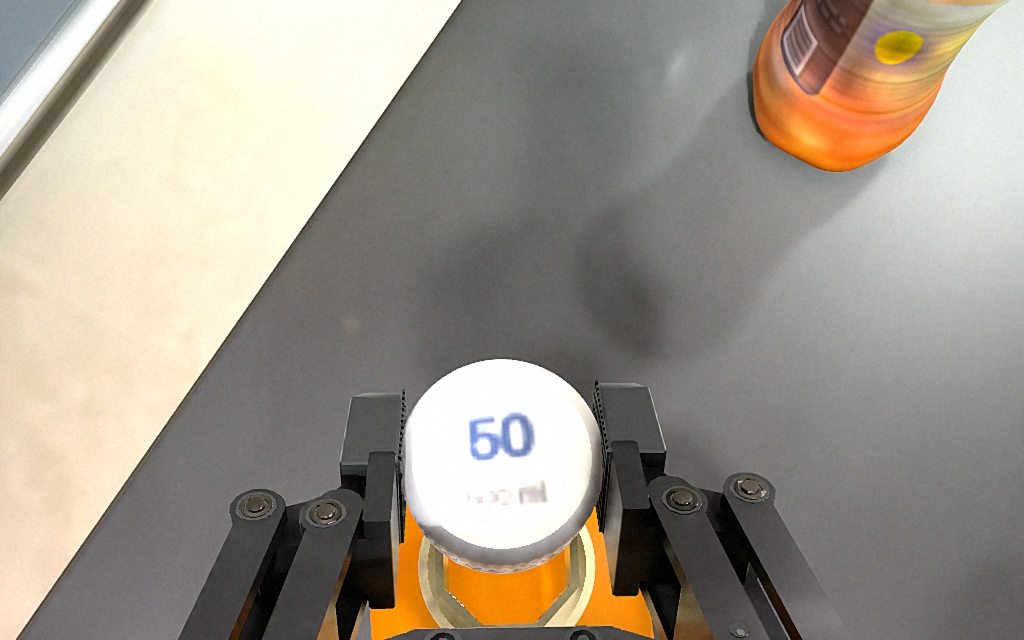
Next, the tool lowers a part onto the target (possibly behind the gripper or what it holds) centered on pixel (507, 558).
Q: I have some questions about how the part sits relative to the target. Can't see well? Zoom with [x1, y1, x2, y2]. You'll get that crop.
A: [320, 140, 820, 640]
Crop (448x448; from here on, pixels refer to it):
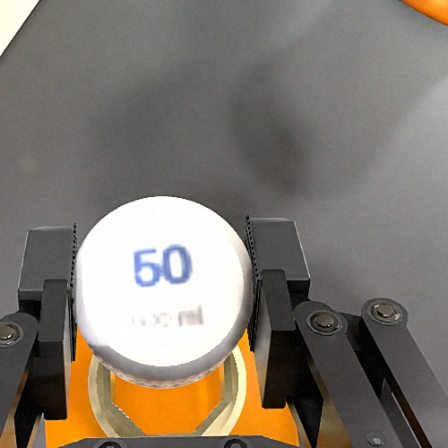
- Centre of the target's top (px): (167, 374)
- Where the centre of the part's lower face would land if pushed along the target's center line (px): (162, 305)
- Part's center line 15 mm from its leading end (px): (162, 289)
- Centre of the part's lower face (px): (161, 301)
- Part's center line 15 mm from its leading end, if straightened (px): (161, 290)

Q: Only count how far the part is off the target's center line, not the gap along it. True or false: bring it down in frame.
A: True

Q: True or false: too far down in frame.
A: False
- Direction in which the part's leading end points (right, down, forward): [-0.02, 0.29, 0.96]
